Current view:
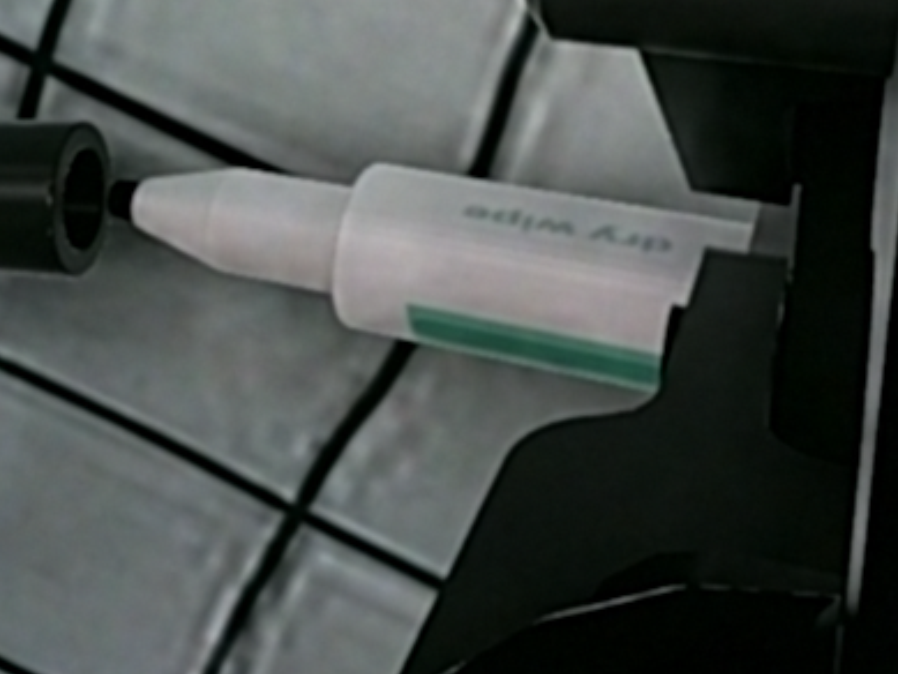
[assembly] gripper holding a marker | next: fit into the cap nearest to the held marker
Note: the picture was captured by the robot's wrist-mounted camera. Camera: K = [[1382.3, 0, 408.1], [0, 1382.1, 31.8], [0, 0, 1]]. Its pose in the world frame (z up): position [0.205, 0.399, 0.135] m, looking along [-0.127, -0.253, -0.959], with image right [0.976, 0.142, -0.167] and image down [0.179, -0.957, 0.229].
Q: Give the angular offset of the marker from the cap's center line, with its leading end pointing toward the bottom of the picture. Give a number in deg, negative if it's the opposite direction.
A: -7
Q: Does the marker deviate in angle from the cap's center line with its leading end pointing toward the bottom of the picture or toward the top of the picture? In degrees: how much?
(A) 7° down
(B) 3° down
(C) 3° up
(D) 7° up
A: D
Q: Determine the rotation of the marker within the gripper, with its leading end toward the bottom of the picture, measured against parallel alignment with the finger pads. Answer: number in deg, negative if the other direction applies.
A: 0
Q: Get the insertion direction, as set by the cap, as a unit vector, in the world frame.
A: [-0.99, -0.16, 0.00]
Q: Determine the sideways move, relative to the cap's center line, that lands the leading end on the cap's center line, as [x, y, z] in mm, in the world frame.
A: [0.0, -0.3, 0.0]
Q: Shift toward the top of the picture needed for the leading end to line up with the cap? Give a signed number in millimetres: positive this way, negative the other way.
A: -0.3
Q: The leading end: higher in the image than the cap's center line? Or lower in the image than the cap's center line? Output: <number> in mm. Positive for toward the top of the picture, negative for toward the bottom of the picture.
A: 0.3
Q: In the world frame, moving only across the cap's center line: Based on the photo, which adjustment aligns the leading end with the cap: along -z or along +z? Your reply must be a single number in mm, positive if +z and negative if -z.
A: 0.0
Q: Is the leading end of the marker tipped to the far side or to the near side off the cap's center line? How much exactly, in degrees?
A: far side, 11°
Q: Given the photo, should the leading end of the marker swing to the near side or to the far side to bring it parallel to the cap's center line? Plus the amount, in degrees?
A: near side, 11°
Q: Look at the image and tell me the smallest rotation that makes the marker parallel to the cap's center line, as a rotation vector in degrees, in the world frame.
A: [-2, 12, 3]
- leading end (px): (117, 197)
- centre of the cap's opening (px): (84, 199)
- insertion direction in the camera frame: [-0.99, -0.02, 0.17]
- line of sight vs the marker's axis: 59°
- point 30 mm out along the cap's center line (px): (375, 211)
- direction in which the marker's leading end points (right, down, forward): [-0.93, -0.12, 0.36]
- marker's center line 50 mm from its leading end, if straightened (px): (619, 218)
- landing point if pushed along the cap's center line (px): (84, 196)
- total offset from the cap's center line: 0.3 mm
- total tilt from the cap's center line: 13°
